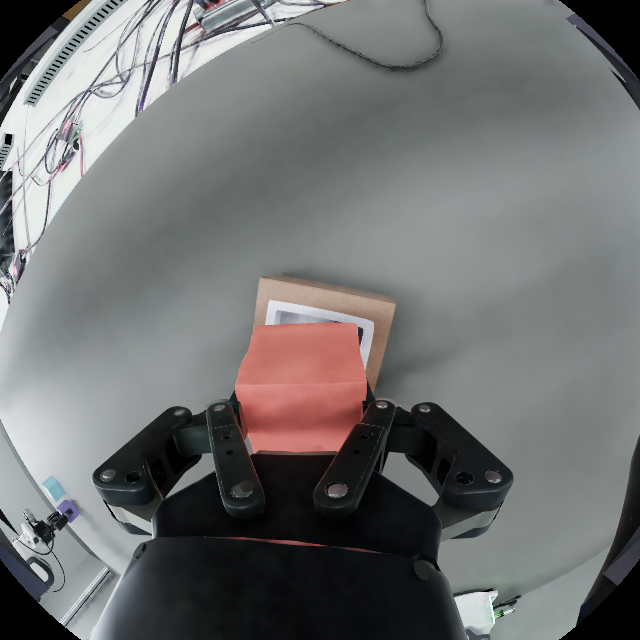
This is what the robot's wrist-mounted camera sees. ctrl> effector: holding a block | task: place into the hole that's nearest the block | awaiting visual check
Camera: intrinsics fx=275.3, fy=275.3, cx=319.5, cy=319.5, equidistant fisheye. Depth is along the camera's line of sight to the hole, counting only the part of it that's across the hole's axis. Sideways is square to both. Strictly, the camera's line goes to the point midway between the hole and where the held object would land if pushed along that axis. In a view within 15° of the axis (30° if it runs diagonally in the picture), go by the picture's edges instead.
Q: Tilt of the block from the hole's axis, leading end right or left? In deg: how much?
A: Left, 16°

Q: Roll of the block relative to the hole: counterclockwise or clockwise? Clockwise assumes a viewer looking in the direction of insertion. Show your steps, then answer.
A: Across its leading end, its midline runs from (259, 364) to (357, 361)
Matched to the hole, that would run from (259, 357) to (356, 368)
So it's rolled about 10° counterclockwise
Answer: Counterclockwise

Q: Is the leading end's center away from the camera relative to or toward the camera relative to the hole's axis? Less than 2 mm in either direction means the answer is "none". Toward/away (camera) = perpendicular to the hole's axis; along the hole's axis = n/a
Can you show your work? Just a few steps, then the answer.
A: Leading end at (308, 363), hole at (312, 357)
Gap along the axis ≈ 20.5 mm
Pushed straight in, it lands at (313, 353)
Its miss has a component of 4.5 px toward the camera
Scale that way ≈ 1.25 px/mm
Offset = 4.5 / 1.25 = 3.6 mm
Answer: Toward

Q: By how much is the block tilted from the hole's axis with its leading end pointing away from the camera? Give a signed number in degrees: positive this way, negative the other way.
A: -7

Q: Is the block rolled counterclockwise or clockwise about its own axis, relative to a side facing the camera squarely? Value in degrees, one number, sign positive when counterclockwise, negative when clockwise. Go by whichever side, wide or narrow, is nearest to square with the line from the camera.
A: 4

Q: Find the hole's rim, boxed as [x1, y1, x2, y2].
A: [266, 308, 366, 403]

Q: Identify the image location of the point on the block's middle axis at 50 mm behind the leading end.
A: (307, 418)

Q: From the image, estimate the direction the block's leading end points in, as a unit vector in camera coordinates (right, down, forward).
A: [-0.02, -0.44, 0.90]

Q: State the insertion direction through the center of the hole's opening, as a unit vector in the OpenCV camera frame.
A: [0.17, -0.22, 0.96]

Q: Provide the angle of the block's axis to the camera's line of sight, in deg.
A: 35°

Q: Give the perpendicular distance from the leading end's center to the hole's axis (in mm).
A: 3.7 mm
